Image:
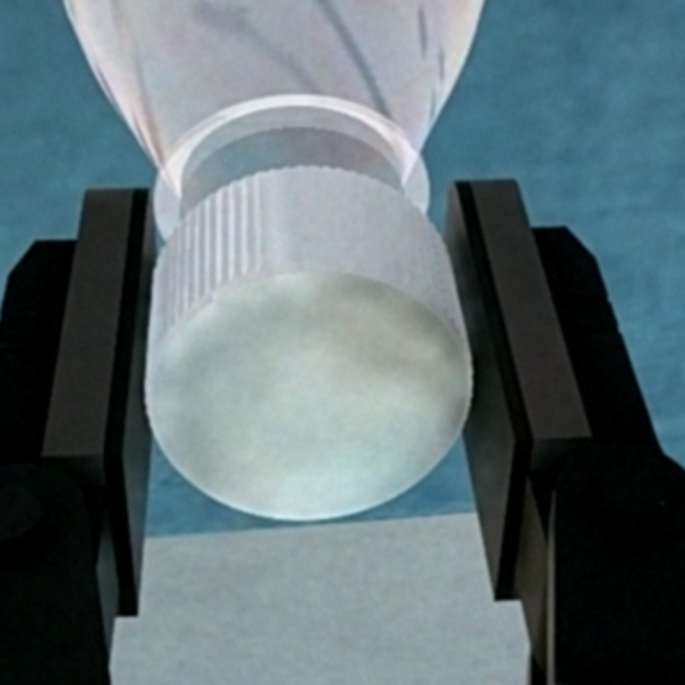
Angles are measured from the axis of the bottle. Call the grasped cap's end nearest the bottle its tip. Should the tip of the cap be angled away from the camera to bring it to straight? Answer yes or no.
no
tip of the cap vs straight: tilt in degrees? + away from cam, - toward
+14°
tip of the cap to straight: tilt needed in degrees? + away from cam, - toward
-14°
